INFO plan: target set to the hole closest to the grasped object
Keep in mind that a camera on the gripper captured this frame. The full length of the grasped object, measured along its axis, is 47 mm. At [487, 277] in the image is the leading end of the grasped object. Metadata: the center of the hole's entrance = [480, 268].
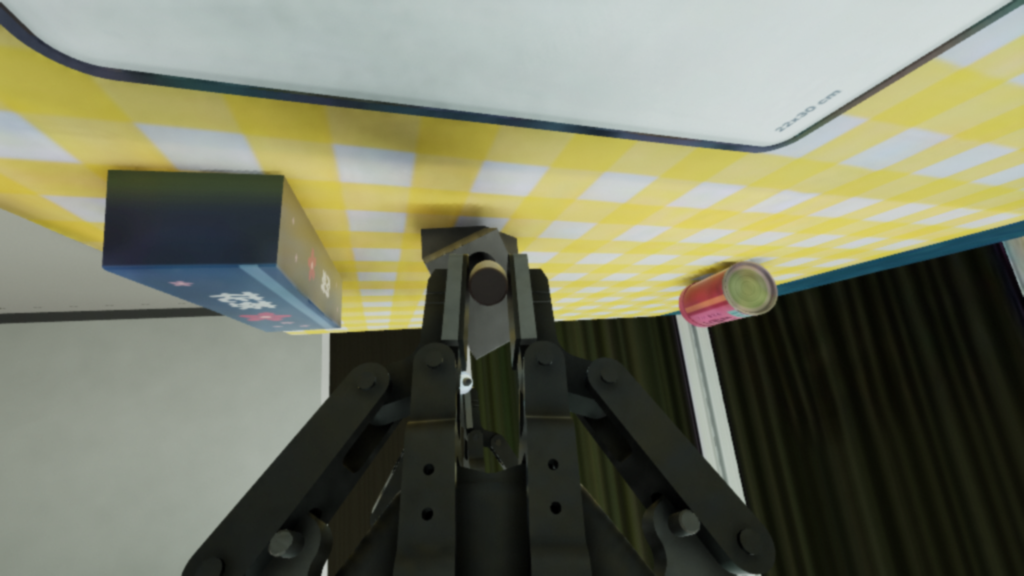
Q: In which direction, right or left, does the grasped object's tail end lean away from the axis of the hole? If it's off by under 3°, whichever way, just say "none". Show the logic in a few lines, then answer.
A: Leading end at [487, 277]
30 mm back along its center line: [488, 282]
If it were straight, that would be at [504, 286]
The difference has a component of 16.0 px left
At about 2.55 px/mm, that's 16.0 / 2.55 = 6.3 mm
Its tail end leans asin(6.3 / 30) = 12° that way, so its leading end points right
So: left
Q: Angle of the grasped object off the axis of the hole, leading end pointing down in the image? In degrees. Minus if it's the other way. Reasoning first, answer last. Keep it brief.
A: Leading end at [487, 277]
30 mm back along its center line: [488, 282]
If it were straight, that would be at [504, 286]
The difference has a component of 4.8 px up in the image
At about 2.59 px/mm, that's 4.8 / 2.59 = 1.9 mm
Its tail end leans asin(1.9 / 30) = 4° that way, so its leading end points down in the image
So: 4
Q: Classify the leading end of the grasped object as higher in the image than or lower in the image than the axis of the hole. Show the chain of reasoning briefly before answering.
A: Leading end at [487, 277], hole at [480, 268]
Gap along the axis ≈ 16.8 mm
Pushed straight in, it lands at [480, 272]
Its miss has a component of 4.5 px down in the image
Scale that way ≈ 2.0 px/mm
Offset = 4.5 / 2.0 = 2.2 mm
So: lower
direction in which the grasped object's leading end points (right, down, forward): [-0.06, -0.09, 0.99]
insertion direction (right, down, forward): [-0.27, -0.15, 0.95]
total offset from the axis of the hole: 2.2 mm
